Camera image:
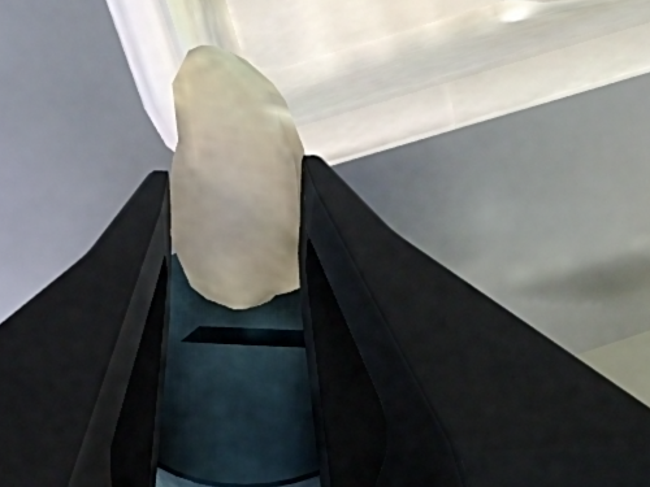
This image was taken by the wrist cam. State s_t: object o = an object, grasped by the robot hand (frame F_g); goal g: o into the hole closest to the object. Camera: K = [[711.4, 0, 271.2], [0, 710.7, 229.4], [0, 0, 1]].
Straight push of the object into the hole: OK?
Not yet. Swing the object's tail end 22.2° towards the camera, pivoting on its leading end. Move the object 5.1 mm towards the camera. Then slide it straight in.
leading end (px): [248, 308]
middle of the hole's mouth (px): [254, 336]
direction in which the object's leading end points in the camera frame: [0.09, 0.93, 0.36]
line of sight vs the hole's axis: 38.4°
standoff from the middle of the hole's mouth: 2.3 mm
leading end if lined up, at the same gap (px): [253, 328]
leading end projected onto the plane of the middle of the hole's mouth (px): [250, 316]
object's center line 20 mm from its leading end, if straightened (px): [237, 230]
